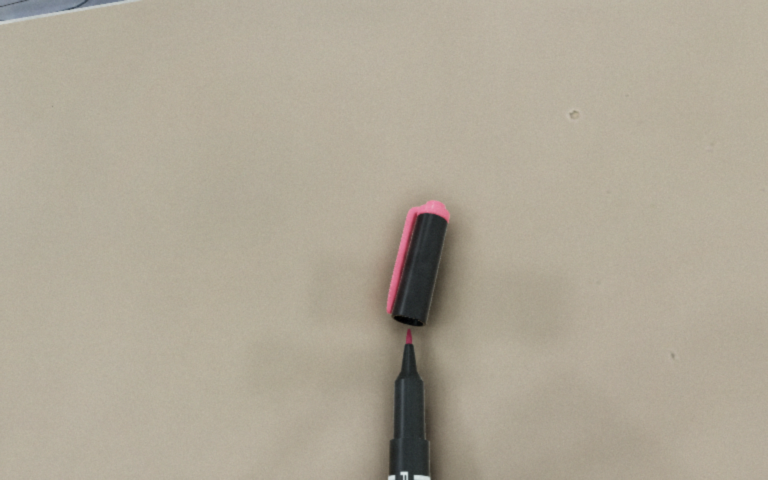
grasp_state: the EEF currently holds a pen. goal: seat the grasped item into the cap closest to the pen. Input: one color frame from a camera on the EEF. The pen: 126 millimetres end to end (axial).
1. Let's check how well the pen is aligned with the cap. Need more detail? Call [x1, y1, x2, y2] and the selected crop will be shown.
[340, 300, 470, 430]
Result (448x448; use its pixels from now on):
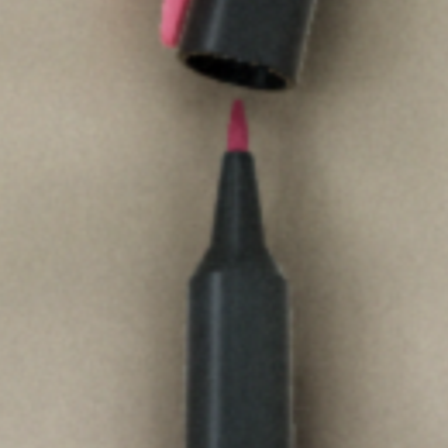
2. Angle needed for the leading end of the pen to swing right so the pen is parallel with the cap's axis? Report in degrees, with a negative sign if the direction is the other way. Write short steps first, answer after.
Leading end at (238, 98)
20 mm back along its center line: (238, 337)
If it were straight, that would be at (182, 336)
The difference has a component of 54.3 px right
At about 12.56 px/mm, that's 54.3 / 12.56 = 4.3 mm
Its rear end leans asin(4.3 / 20) = 12° that way, so its leading end points left
Answer: 12
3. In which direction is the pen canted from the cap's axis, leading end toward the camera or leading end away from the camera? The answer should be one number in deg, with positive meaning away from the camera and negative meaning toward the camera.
10
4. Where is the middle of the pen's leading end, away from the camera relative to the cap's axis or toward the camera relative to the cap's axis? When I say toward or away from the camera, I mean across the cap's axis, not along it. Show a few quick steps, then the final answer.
Leading end at (238, 98), cap at (235, 72)
Gap along the axis ≈ 1.7 mm
Pushed straight in, it lands at (242, 80)
Its miss has a component of 5.5 px away from the camera
Scale that way ≈ 2.72 px/mm
Offset = 5.5 / 2.72 = 2.0 mm
Answer: away
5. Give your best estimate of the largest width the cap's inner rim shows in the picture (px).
103
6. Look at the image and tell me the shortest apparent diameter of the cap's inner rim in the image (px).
24
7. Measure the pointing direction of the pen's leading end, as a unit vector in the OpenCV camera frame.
[0.03, -0.85, 0.52]
